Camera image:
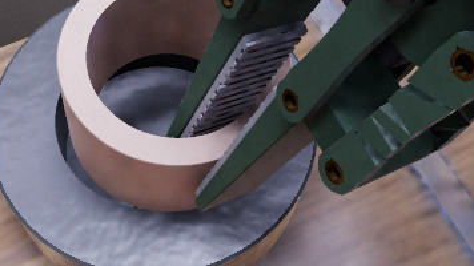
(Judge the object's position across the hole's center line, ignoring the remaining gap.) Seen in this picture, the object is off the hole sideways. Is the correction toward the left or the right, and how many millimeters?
Toward the left, 5.3 mm

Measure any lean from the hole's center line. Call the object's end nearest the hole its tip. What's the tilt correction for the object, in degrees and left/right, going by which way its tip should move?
4° right

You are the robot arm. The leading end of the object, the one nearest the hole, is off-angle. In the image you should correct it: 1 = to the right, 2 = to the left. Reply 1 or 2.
1

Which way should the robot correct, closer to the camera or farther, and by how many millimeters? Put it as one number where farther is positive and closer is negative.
+4.4 mm

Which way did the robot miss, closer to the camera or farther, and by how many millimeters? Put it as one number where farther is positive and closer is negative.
-4.4 mm

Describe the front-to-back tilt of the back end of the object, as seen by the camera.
Leaning toward the camera

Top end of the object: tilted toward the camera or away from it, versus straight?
Toward
